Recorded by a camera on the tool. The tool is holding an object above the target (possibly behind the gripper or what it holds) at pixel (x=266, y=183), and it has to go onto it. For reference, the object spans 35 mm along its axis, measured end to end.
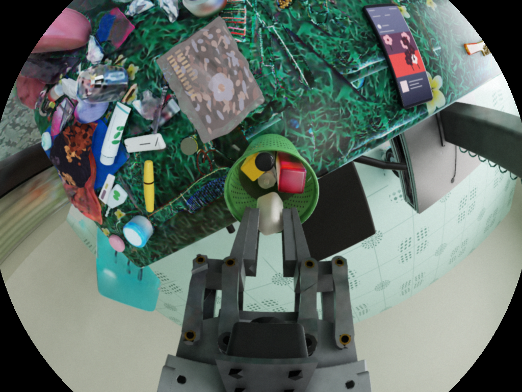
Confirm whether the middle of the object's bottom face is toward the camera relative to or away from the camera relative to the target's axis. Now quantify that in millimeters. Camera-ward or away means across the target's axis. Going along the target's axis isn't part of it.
3.8 mm away

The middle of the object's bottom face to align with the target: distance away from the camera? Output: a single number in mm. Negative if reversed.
-3.8

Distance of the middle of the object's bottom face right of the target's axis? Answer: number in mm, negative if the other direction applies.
+4.7

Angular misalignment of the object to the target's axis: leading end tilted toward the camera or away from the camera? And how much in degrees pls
13° toward
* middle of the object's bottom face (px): [270, 201]
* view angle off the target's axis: 23°
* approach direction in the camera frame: [0.05, -0.46, 0.89]

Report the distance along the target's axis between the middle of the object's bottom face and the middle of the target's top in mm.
Unclear at this size: roughly 19 to 42 mm. A closer look would help.
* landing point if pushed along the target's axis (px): [270, 186]
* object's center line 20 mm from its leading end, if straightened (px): [270, 212]
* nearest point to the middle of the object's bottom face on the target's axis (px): [265, 198]
